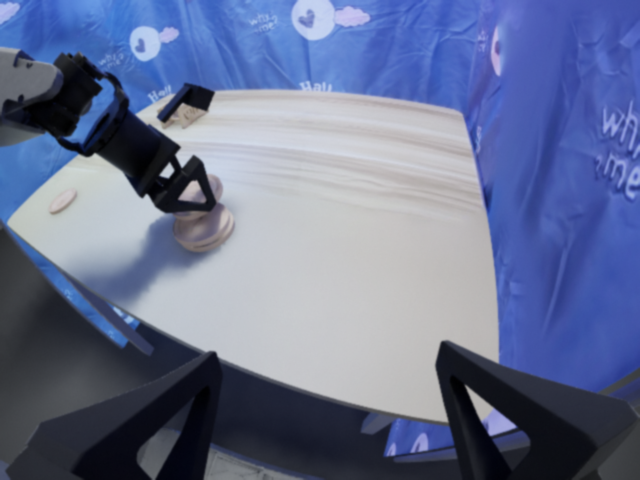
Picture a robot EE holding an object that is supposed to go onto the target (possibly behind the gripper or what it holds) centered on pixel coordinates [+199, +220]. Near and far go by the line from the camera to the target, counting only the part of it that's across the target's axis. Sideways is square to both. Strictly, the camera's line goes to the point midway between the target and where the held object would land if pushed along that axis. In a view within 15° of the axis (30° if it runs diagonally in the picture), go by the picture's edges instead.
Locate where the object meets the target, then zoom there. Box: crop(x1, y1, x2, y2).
crop(150, 140, 270, 260)
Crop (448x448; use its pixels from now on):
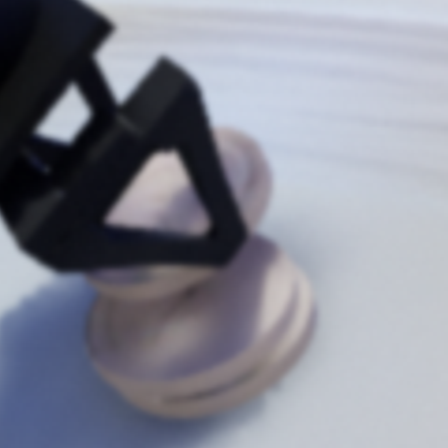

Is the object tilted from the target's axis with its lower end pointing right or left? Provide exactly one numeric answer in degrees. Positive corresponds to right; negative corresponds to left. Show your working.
Lower end at (175, 216)
10 mm back along its center line: (163, 197)
If it were straight, that would be at (167, 194)
The difference has a component of 4.5 px left
At about 2.76 px/mm, that's 4.5 / 2.76 = 1.6 mm
Its tail end leans asin(1.6 / 10) = 9° that way, so its lower end points right
Final answer: 9

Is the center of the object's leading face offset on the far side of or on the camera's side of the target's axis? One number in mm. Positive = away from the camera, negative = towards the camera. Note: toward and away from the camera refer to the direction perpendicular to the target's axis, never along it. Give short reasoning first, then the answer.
Lower end at (175, 216), target at (186, 298)
Gap along the axis ≈ 13.8 mm
Pushed straight on, it lands at (186, 245)
Its miss has a component of 49.0 px away from the camera
Scale that way ≈ 1.62 px/mm
Offset = 49.0 / 1.62 = 30.2 mm
Final answer: 30.2

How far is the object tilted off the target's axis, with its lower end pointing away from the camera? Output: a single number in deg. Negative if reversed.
4
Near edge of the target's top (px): (213, 368)
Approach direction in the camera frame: [0.03, 0.69, 0.72]
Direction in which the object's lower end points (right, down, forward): [0.13, 0.58, 0.80]
